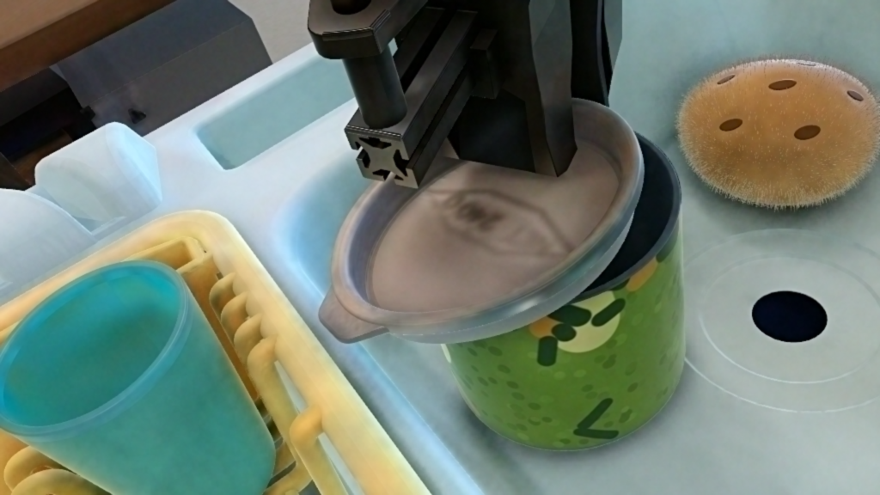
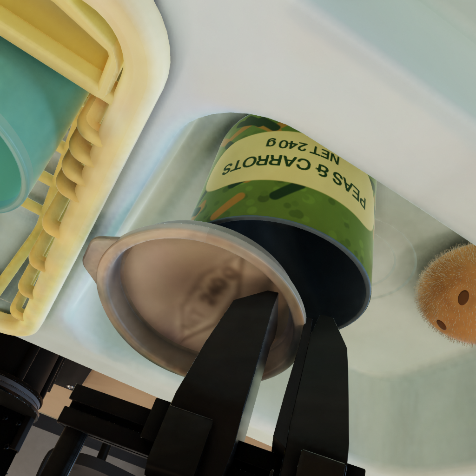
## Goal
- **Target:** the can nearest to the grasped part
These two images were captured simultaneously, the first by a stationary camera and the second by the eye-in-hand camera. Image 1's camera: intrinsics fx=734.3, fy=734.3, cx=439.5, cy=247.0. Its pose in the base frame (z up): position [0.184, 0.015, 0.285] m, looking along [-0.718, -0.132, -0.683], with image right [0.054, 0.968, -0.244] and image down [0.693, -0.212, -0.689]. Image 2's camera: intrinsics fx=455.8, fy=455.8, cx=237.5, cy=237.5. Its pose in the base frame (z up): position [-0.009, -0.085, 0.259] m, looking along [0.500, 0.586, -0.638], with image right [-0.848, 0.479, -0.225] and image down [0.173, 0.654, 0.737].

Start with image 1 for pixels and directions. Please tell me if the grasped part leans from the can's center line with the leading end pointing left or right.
right

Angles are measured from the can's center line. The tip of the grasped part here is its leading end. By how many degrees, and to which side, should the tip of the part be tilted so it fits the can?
10° to the left

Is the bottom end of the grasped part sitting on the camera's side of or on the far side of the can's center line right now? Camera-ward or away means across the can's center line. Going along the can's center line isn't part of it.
camera's side

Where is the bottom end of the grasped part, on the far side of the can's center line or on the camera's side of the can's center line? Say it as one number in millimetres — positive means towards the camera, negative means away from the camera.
15.8
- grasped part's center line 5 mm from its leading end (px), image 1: [482, 214]
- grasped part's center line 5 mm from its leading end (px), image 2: [201, 306]
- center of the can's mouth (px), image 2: [269, 285]
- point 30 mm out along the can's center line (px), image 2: [249, 371]

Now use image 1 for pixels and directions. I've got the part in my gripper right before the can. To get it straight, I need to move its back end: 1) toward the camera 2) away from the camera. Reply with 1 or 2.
1
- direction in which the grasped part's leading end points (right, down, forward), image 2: [0.23, -0.59, 0.78]
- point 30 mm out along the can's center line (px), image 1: [510, 89]
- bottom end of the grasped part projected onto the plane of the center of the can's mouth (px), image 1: [499, 260]
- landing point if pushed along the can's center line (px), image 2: [212, 274]
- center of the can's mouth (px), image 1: [533, 200]
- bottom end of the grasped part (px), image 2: [205, 295]
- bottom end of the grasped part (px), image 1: [492, 232]
